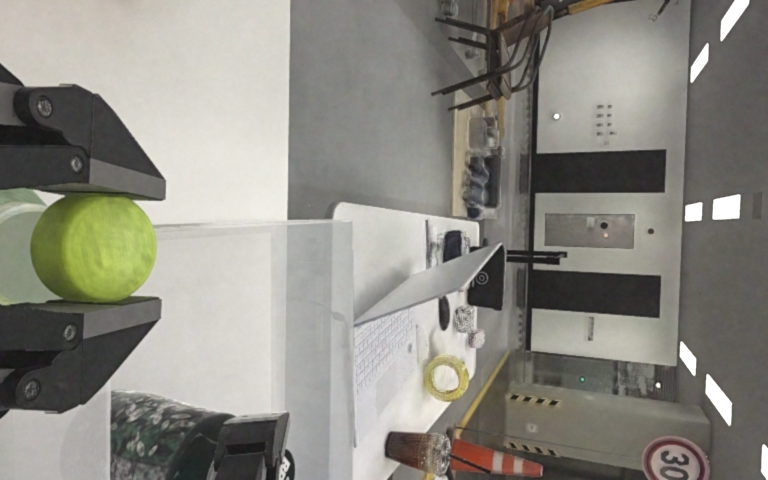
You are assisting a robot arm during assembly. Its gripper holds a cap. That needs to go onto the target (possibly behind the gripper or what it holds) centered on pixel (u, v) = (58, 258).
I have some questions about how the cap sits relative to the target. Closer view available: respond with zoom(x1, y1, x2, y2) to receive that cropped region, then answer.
zoom(0, 150, 190, 340)
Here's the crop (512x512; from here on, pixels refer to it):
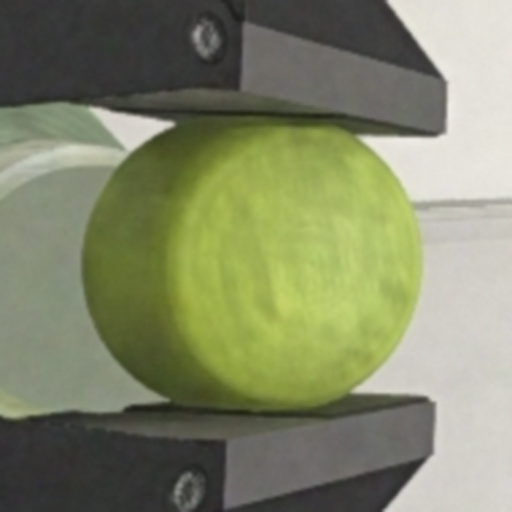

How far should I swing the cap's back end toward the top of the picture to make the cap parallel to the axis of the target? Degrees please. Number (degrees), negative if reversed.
-1

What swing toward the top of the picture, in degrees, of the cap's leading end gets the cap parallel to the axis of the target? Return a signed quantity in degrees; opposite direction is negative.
1
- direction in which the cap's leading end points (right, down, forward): [-0.91, 0.00, 0.41]
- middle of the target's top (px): [158, 293]
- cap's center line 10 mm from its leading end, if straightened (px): [303, 266]
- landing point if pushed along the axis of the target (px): [207, 261]

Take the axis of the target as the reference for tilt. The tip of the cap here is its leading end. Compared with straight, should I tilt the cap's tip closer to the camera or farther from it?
Closer to the camera.

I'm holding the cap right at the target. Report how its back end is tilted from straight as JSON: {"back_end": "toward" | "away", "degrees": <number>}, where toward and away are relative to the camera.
{"back_end": "toward", "degrees": 3}
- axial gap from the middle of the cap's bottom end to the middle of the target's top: 4 mm

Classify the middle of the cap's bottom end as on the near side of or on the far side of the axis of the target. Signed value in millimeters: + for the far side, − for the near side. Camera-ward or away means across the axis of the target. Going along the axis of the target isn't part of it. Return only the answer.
5
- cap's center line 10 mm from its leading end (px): [299, 263]

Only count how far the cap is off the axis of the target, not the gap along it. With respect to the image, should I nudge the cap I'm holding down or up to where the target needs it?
down

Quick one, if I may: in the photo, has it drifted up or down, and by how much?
Up, 4 mm
